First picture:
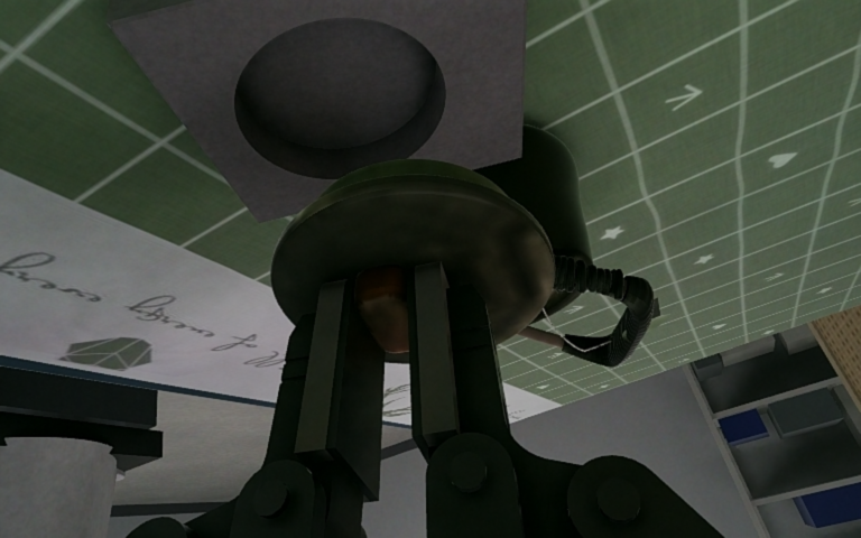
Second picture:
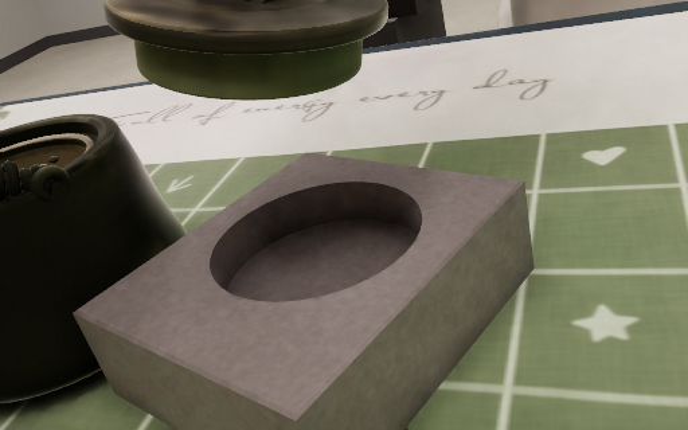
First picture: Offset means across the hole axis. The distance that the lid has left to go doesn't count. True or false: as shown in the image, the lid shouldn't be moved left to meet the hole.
False
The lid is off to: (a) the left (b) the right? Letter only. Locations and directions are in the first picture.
b
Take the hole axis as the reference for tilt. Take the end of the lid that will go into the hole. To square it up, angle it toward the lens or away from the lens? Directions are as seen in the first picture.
Toward the lens
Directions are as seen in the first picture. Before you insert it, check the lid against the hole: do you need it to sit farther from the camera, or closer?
Farther
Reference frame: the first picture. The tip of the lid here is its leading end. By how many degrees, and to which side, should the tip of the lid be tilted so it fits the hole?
9.1° to the left
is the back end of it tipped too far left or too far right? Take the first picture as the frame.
left
